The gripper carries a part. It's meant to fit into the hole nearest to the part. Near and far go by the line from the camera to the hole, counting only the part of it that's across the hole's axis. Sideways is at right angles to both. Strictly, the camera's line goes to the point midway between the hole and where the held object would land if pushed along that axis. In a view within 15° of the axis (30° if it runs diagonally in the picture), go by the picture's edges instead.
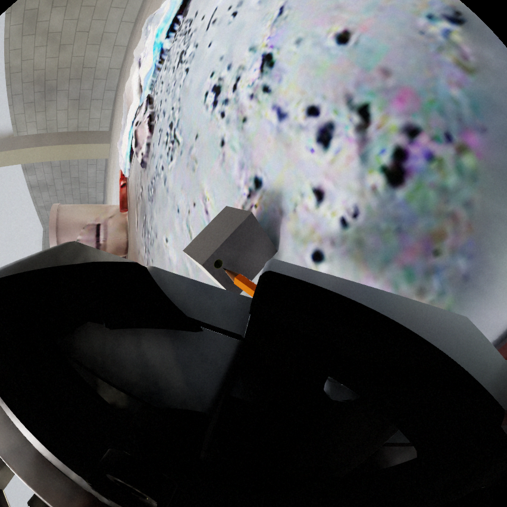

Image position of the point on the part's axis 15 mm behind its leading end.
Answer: (236, 278)
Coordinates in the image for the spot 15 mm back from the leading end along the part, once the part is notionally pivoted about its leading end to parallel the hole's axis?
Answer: (235, 276)
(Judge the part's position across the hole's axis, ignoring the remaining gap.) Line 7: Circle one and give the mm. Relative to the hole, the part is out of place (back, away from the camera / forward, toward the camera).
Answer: Back, away from the camera, 5 mm
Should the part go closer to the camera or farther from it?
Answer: Closer
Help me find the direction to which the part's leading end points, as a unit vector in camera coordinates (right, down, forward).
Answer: [-0.60, -0.40, 0.69]
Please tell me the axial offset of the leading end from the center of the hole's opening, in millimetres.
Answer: 0
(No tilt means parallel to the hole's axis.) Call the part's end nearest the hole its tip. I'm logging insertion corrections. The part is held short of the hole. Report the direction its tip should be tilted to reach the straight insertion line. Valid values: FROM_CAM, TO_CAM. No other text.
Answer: FROM_CAM
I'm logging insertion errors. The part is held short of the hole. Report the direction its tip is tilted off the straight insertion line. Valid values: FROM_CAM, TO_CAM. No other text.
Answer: TO_CAM
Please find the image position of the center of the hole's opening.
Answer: (218, 263)
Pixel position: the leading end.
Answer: (222, 268)
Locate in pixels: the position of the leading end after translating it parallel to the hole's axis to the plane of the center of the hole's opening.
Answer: (222, 267)
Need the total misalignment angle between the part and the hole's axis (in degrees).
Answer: 7
